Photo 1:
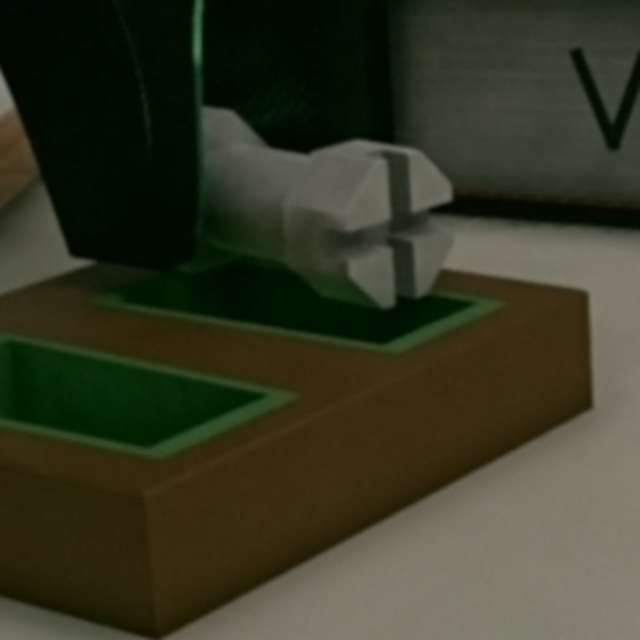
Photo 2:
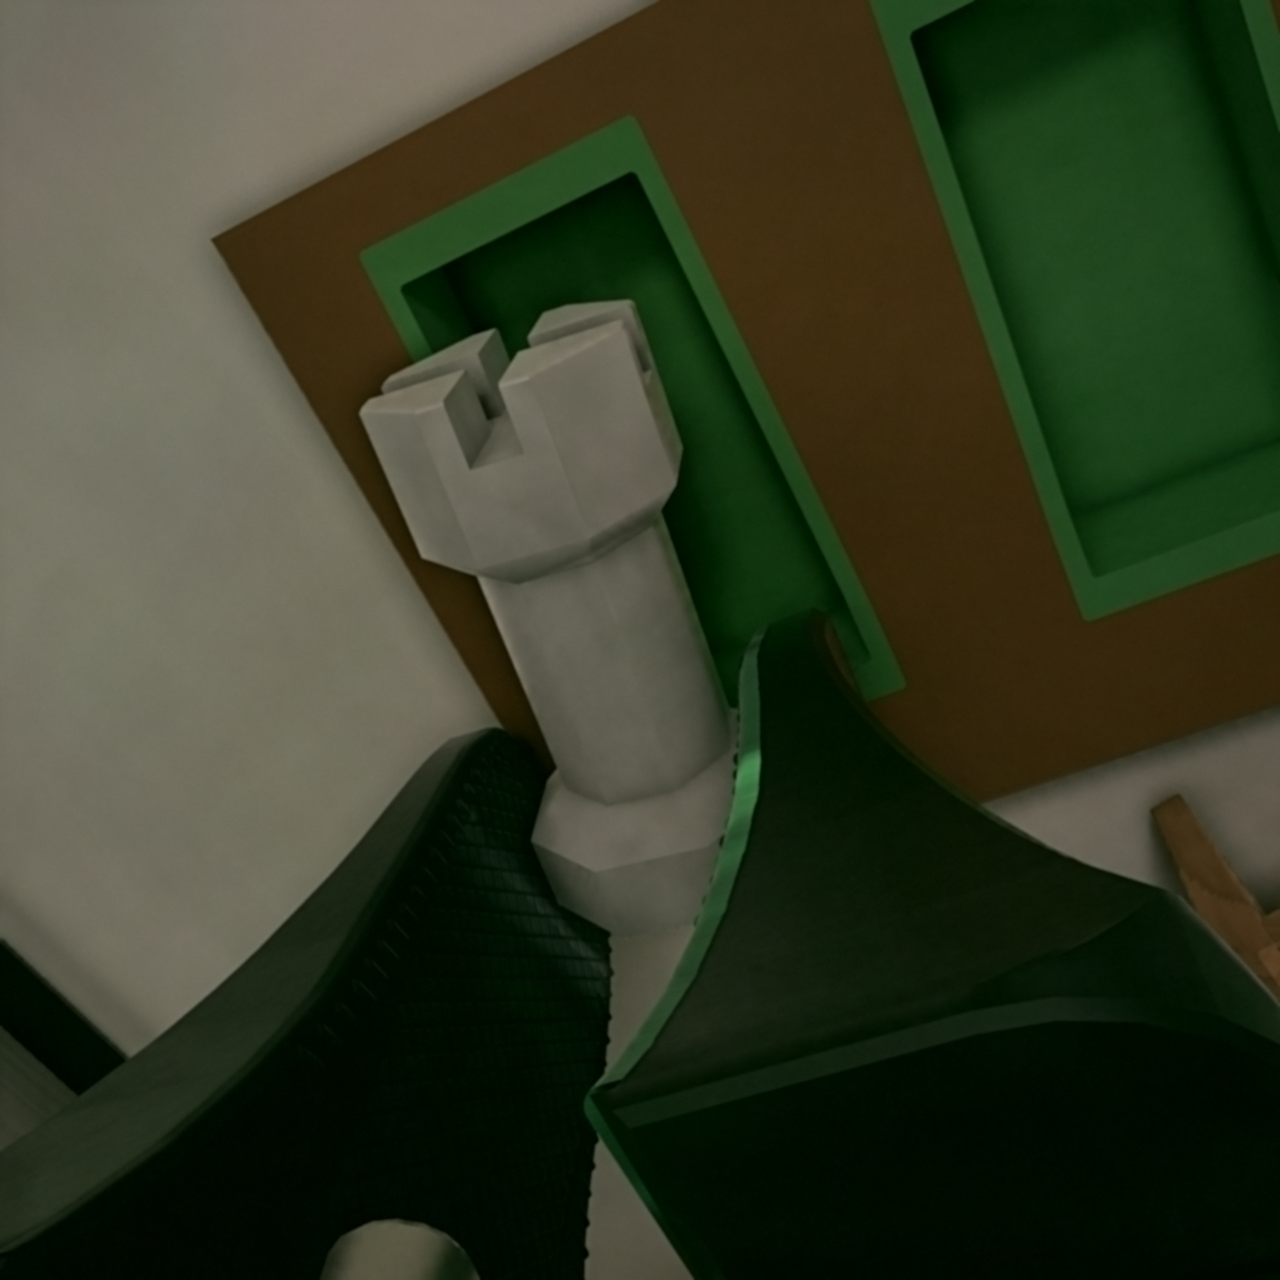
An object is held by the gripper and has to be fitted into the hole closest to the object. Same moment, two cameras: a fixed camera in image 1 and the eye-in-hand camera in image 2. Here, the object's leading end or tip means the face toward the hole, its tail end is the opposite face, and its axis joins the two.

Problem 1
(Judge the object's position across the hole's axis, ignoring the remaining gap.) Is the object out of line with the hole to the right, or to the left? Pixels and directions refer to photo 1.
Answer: left

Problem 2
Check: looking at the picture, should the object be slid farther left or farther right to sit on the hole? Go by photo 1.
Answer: Farther right

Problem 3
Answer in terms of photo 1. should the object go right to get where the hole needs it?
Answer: yes

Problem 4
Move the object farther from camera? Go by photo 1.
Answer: No
